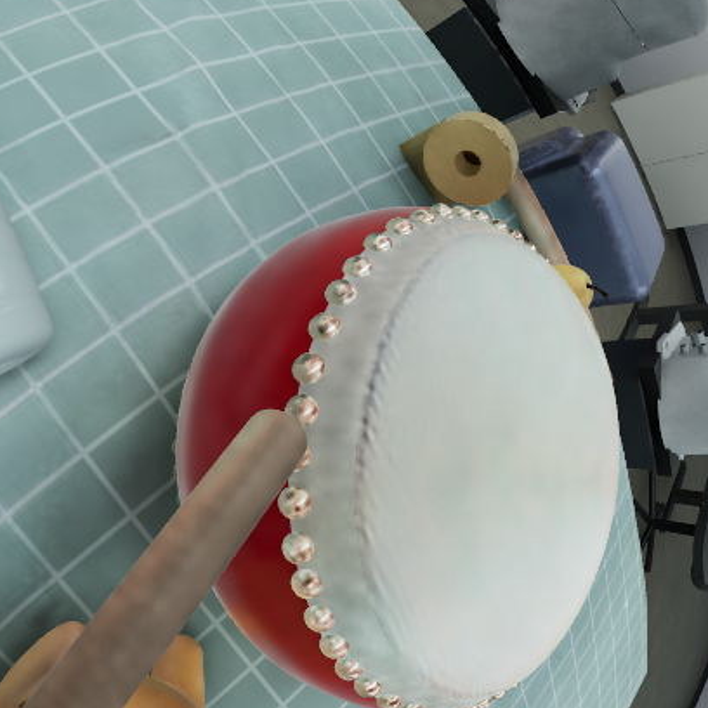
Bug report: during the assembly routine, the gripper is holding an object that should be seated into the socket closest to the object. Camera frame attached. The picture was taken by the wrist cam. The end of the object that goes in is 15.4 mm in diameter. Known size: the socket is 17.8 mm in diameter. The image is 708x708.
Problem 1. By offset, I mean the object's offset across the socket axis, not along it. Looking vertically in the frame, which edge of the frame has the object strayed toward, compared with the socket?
The top edge

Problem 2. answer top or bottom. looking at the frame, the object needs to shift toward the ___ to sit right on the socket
bottom

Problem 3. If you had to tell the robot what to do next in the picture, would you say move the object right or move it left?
I'd say move it left.

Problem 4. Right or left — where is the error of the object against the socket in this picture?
Right

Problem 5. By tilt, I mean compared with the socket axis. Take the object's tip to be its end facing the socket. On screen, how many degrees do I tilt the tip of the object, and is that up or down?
3°, down
